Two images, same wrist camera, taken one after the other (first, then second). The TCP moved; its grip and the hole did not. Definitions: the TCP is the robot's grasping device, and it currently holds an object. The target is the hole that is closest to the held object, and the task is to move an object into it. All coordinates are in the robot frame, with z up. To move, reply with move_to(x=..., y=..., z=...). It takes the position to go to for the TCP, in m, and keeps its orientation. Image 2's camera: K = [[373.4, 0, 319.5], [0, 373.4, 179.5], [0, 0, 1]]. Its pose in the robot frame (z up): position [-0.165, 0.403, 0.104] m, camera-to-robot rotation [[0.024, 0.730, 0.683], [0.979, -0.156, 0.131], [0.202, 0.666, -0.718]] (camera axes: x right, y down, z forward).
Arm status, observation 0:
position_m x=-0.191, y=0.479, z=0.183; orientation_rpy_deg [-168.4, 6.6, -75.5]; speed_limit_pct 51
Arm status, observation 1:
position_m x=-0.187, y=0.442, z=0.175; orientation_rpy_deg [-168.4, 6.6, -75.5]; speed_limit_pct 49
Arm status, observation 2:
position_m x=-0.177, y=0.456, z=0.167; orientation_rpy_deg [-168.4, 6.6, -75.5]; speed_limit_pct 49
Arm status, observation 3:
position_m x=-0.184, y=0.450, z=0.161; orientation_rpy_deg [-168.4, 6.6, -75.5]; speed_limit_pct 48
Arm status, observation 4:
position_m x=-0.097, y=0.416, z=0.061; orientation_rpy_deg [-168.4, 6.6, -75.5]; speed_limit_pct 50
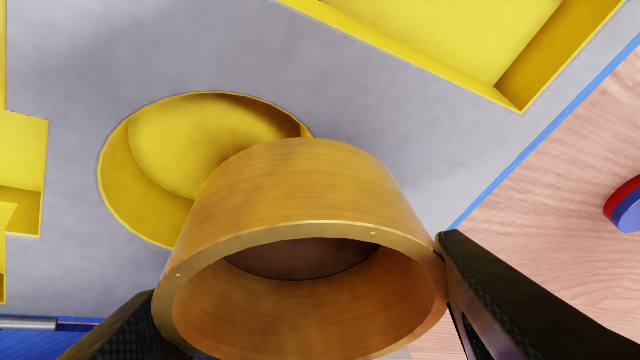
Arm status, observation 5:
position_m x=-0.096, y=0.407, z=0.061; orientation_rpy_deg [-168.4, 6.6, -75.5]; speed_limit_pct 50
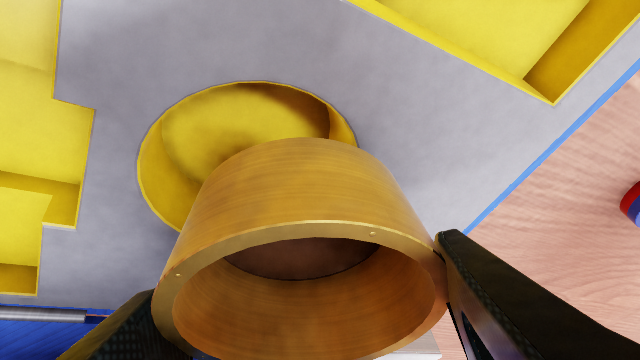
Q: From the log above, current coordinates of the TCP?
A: x=-0.096, y=0.407, z=0.061
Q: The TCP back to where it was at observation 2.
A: move_to(x=-0.177, y=0.456, z=0.167)
